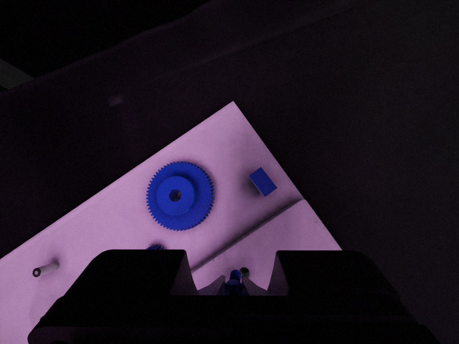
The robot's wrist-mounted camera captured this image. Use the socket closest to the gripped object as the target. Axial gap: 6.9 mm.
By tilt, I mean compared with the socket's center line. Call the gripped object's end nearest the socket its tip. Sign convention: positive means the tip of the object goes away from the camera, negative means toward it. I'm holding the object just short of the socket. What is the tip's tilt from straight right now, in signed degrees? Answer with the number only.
-6
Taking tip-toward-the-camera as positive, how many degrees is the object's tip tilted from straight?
6 degrees
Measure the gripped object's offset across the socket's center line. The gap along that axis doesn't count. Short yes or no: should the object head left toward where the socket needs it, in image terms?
No
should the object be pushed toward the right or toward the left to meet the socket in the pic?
toward the right
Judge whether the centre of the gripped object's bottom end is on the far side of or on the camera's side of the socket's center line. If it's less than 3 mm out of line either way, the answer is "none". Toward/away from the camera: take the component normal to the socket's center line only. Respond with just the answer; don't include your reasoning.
none
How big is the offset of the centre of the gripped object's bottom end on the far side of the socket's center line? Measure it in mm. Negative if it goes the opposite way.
-0.1
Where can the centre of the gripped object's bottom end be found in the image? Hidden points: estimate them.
[235, 274]
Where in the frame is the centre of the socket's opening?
[244, 273]
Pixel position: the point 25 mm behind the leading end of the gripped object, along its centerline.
[232, 292]
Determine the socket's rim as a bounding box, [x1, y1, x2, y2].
[238, 267, 249, 279]
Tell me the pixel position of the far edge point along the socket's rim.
[243, 279]
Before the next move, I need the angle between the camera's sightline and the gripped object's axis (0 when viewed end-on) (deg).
25°
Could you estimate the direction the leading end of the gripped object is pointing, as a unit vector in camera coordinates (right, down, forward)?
[0.10, 0.03, 0.99]
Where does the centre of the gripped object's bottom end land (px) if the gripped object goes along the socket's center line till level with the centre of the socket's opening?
[236, 271]
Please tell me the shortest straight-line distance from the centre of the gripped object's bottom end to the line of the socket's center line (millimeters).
6.4 mm
